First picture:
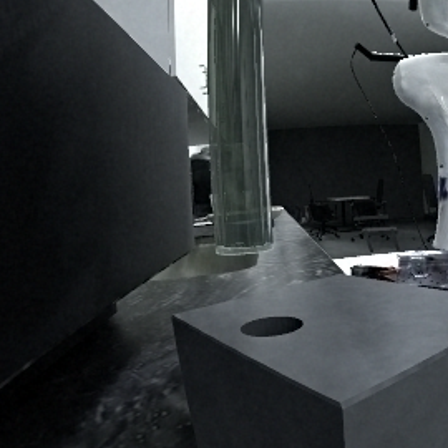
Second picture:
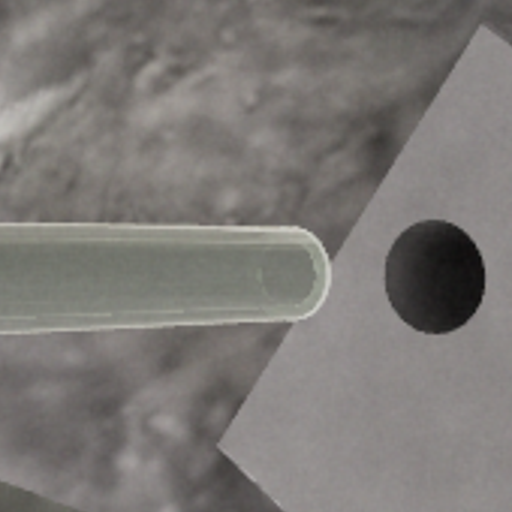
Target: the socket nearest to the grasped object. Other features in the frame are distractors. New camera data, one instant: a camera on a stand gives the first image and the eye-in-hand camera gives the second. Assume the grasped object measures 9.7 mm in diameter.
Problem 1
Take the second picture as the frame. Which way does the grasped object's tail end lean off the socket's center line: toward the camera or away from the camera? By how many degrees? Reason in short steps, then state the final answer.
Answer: If it were straight, the grasped object would be seen about 33° from end-on
It's seen about 31° from end-on
Its tail end leans 33 - 31 = 2° toward the camera, so its leading end points away from the camera
Answer: Toward, 2°

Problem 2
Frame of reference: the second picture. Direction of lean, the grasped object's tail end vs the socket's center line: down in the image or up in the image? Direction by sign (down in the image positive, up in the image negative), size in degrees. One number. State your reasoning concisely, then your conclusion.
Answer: Leading end at (290, 273)
30 mm back along its center line: (122, 276)
If it were straight, that would be at (117, 267)
The difference has a component of 8.1 px down in the image
At about 10.67 px/mm, that's 8.1 / 10.67 = 0.8 mm
Its tail end leans asin(0.8 / 30) = 2° that way, so its leading end points up in the image
Answer: 2

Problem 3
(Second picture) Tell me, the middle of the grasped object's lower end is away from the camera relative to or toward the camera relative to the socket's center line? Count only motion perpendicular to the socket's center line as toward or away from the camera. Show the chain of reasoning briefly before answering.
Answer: The second picture: leading end at (290, 273), socket at (434, 276)
The first picture: leading end at (244, 250), socket at (271, 325)
Let g be the gap along the axis, d the offset away from the second picture's camera, and s the offset downward in the second picture
s ≈ 0.1 mm
In the second picture it looks 14.8 mm out along the axis: 0.49 g + 0.87 d = 14.8
In the first picture it looks 12.9 mm out along the axis: 0.95 g - 0.28 d - 0.12 s = 12.9
Solving: g = 16.0 mm, d = 8.0 mm
Answer: Away
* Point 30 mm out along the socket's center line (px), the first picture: (256, 167)
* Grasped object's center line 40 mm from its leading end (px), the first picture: (235, 21)
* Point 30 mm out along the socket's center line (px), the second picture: (281, 272)
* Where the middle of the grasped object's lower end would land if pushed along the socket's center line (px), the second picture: (368, 275)
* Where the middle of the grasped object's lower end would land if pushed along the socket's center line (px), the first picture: (255, 340)

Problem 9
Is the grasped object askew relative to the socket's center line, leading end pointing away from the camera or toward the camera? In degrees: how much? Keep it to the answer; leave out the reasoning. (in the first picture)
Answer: 0°
